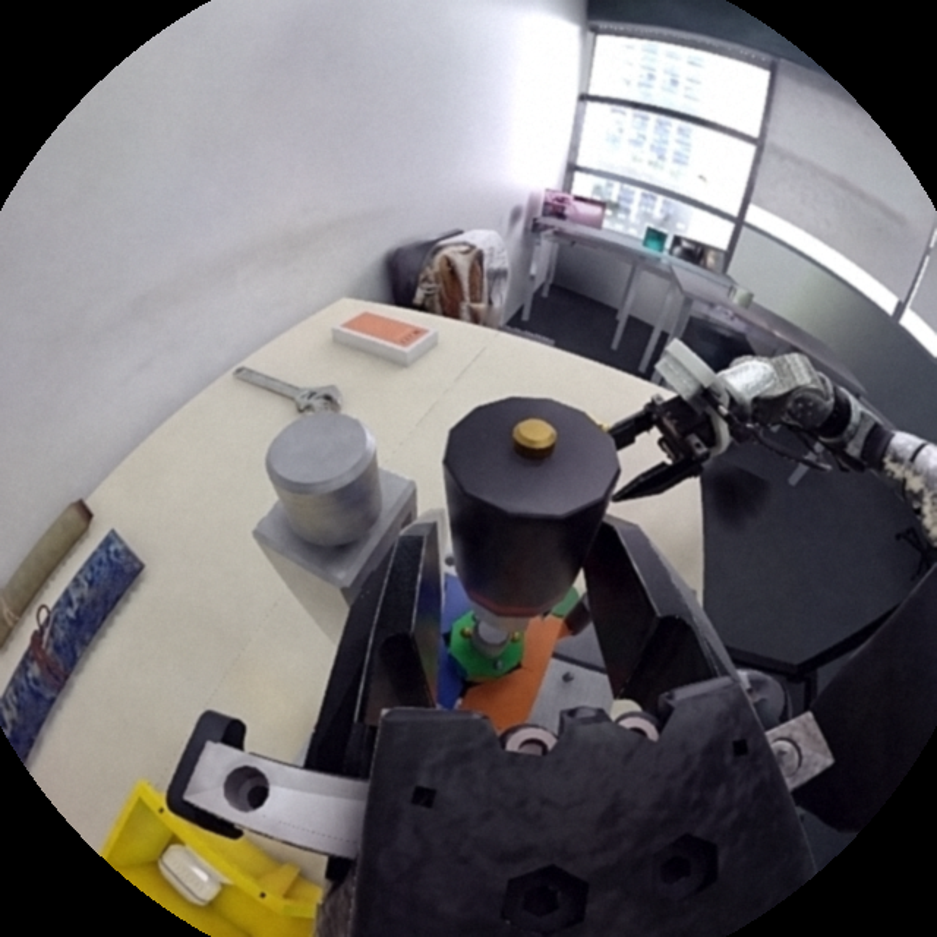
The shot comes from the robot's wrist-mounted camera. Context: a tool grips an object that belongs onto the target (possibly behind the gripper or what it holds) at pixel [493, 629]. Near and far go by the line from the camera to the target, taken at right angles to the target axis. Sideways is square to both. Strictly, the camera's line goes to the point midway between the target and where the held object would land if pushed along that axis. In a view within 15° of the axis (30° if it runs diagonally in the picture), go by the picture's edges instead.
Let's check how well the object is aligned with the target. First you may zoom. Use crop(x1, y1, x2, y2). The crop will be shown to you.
crop(410, 470, 620, 680)
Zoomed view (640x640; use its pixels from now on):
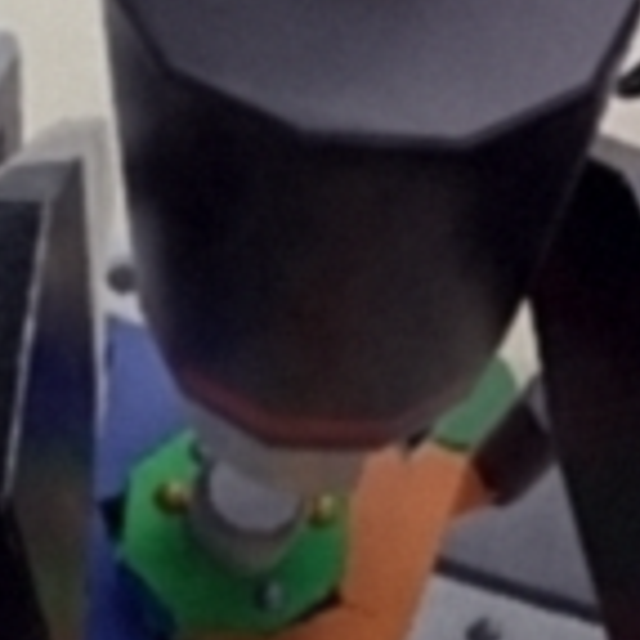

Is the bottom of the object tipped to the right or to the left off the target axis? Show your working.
Bottom at (314,363)
50 mm back along its center line: (361,52)
If it were straight, that would be at (446,64)
The difference has a component of 82.6 px to the left
At about 14.2 px/mm, that's 82.6 / 14.2 = 5.8 mm
Its top leans asin(5.8 / 50) = 7° that way, so its bottom points to the right
Answer: Right

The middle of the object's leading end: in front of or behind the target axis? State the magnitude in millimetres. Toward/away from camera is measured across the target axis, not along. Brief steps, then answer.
Bottom at (314,363), target at (255,486)
Gap along the axis ≈ 23.4 mm
Pushed straight on, it lands at (278,439)
Its miss has a component of 52.4 px away from the viewer
Scale that way ≈ 7.52 px/mm
Offset = 52.4 / 7.52 = 7.0 mm
Answer: Behind, 7.0 mm
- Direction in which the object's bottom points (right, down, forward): [0.03, 0.70, 0.72]
